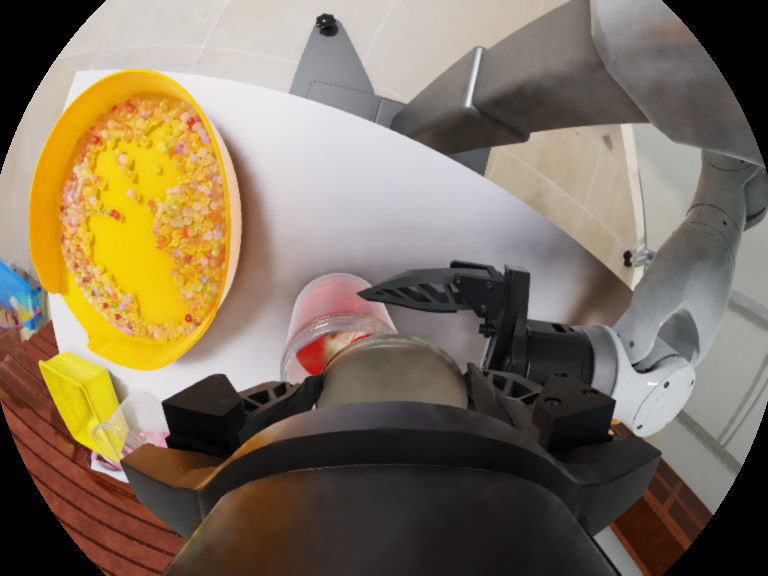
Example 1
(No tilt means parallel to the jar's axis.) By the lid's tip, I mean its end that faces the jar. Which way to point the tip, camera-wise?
Toward the camera.
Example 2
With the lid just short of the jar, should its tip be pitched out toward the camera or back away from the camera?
Out toward the camera
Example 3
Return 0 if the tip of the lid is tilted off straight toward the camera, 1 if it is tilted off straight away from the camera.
1
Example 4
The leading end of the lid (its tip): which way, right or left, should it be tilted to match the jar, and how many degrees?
Left, 11°
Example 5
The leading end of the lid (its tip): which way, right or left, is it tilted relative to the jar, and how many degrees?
Right, 11°
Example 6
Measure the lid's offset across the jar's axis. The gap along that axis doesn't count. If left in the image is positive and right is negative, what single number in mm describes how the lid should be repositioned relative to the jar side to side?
+22.7 mm
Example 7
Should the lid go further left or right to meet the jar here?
left
